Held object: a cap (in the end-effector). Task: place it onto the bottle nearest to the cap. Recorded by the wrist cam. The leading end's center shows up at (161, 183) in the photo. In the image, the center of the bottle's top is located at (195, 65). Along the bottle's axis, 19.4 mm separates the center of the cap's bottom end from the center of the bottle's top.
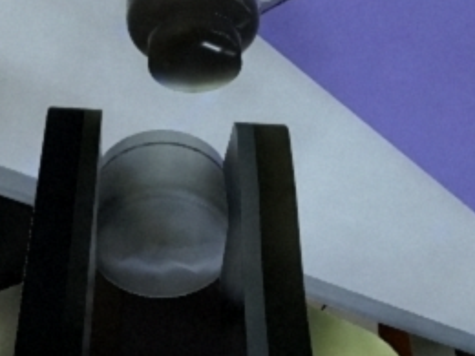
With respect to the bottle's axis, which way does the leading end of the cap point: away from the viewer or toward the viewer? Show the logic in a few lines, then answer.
If it were straight, the cap would be seen about 61° from end-on
It's seen about 41° from end-on
Its back end leans 61 - 41 = 20° toward the viewer, so its leading end points away from the viewer
Answer: Away
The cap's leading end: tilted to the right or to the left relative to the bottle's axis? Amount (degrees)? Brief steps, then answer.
Leading end at (161, 183)
10 mm back along its center line: (162, 229)
If it were straight, that would be at (161, 244)
The difference has a component of 0.9 px to the right
At about 6.82 px/mm, that's 0.9 / 6.82 = 0.1 mm
Its back end leans asin(0.1 / 10) = 1° that way, so its leading end points to the left
Answer: Left, 1°
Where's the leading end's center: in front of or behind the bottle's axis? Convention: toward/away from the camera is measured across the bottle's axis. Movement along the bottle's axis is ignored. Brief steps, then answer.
Leading end at (161, 183), bottle at (195, 65)
Gap along the axis ≈ 19.4 mm
Pushed straight on, it lands at (161, 82)
Its miss has a component of 16.8 px away from the viewer
Scale that way ≈ 3.48 px/mm
Offset = 16.8 / 3.48 = 4.8 mm
Answer: Behind
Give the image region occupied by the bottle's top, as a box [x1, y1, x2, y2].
[147, 35, 242, 93]
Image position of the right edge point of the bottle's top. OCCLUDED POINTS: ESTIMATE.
(242, 64)
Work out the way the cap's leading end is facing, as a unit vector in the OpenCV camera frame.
[-0.01, -0.45, 0.89]
